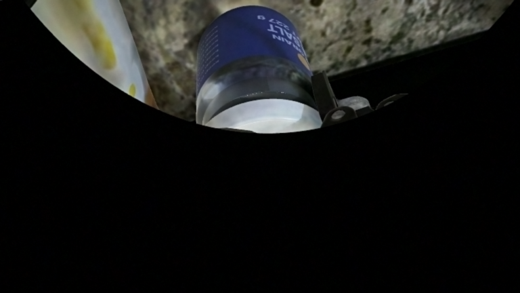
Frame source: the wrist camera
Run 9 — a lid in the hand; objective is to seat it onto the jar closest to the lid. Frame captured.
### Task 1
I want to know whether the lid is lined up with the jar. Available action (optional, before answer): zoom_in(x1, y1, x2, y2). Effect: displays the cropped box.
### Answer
zoom_in(170, 43, 420, 293)
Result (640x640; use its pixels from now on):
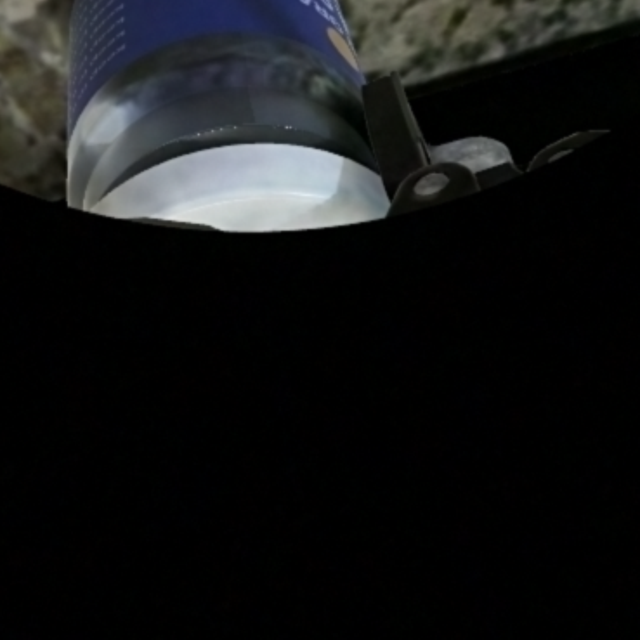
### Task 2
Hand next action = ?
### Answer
Swing the lid's tail end 4° nearer to the camera, pivoting on its leading end. Shift the lid 0.6 mm nearer to the camera. Then slide it straight on.
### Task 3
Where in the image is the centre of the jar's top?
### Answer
(240, 254)
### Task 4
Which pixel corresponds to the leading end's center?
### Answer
(243, 279)
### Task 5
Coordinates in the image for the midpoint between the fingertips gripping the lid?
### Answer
(227, 176)
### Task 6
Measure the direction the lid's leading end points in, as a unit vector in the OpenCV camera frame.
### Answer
[-0.11, -0.73, 0.67]
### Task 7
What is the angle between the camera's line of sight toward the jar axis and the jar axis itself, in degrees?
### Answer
43
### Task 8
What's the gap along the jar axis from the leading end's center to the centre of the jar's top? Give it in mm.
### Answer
6.3 mm
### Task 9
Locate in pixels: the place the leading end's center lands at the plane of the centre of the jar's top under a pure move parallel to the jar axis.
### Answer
(239, 256)
